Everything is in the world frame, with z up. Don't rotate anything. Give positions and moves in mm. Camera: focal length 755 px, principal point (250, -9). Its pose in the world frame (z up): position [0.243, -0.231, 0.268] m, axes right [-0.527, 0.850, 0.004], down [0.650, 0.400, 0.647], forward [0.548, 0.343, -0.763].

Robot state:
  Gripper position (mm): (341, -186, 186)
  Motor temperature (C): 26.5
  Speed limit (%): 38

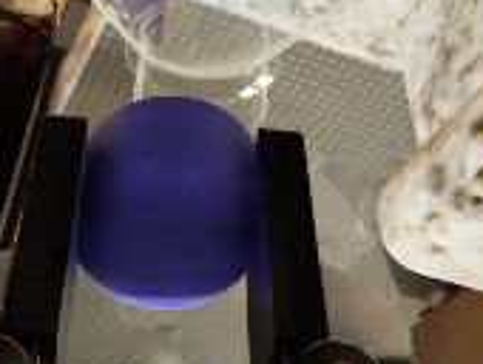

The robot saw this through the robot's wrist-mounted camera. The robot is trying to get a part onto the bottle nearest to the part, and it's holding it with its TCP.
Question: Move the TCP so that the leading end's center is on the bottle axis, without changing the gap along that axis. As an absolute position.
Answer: (337, -183, 186)
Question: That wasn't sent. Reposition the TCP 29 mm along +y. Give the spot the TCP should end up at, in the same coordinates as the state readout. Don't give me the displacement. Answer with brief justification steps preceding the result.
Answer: Now at (341, -186, 186)
Move by (0, 29, 0)
x: 341 + 0 = 341
y: -186 + 29 = -157
z: 186 + 0 = 186
So: (341, -157, 186)
